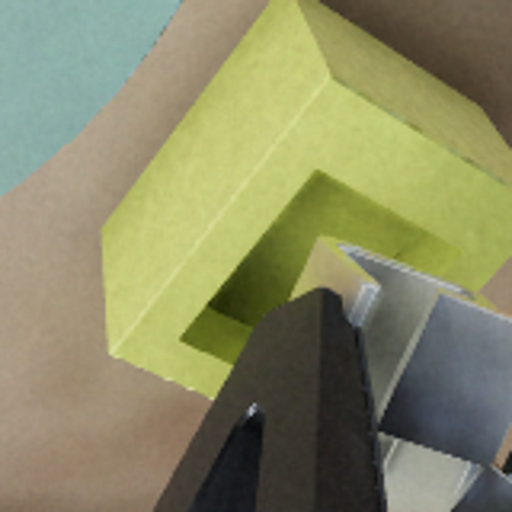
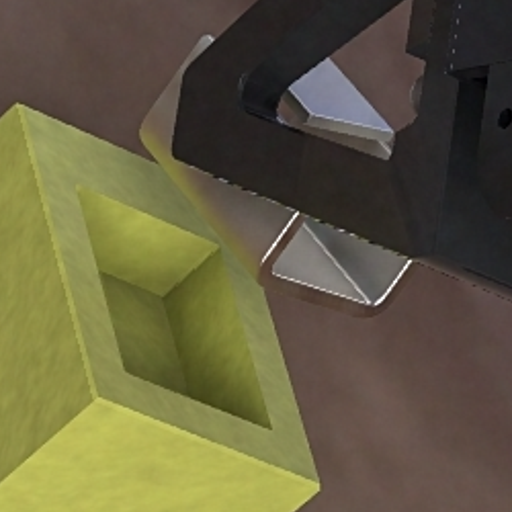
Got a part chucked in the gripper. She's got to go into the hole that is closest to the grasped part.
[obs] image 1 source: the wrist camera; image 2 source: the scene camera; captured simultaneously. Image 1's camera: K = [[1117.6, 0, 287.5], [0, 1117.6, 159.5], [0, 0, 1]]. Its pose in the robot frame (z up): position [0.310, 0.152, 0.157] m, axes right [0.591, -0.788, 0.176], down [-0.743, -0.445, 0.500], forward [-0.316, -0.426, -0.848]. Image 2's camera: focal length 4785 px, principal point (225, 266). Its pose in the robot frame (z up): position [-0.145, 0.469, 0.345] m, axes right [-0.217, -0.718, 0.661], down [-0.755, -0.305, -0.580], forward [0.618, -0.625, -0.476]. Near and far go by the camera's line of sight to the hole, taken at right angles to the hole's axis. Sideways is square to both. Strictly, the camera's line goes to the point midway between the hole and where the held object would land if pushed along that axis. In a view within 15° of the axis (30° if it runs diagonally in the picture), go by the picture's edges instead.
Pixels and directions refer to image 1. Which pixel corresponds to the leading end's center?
(343, 370)
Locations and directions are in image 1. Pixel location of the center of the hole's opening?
(320, 295)
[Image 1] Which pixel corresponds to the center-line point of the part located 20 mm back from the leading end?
(408, 446)
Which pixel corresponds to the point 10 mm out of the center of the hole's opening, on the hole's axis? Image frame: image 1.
(335, 340)
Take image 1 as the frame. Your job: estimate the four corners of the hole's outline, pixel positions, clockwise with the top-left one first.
(316, 168), (463, 251), (324, 407), (177, 340)
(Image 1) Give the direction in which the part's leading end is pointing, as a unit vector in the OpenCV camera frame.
[-0.32, -0.26, 0.91]
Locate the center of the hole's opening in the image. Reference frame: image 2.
(173, 306)
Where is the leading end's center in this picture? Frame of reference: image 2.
(252, 232)
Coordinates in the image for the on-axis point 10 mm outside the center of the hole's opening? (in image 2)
(222, 263)
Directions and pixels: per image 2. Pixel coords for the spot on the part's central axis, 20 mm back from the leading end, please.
(337, 113)
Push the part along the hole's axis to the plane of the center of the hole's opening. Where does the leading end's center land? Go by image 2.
(170, 304)
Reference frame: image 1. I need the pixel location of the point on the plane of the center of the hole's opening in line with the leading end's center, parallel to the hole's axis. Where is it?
(318, 293)
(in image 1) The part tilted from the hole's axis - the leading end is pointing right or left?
Left
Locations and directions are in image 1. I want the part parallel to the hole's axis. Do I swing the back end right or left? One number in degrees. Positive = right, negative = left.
-12
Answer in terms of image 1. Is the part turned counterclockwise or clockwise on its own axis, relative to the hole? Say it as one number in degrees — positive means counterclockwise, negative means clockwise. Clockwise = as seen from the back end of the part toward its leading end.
8
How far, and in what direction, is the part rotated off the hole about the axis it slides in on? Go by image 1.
8 degrees counterclockwise
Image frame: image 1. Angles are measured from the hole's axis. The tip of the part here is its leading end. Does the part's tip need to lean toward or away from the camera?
It needs to lean toward the camera.
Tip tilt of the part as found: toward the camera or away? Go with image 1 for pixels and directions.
As found, the tip is tilted 11° away from the camera.
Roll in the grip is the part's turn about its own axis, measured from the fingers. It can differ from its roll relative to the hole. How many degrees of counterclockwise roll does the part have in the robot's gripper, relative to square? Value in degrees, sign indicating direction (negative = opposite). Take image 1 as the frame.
7
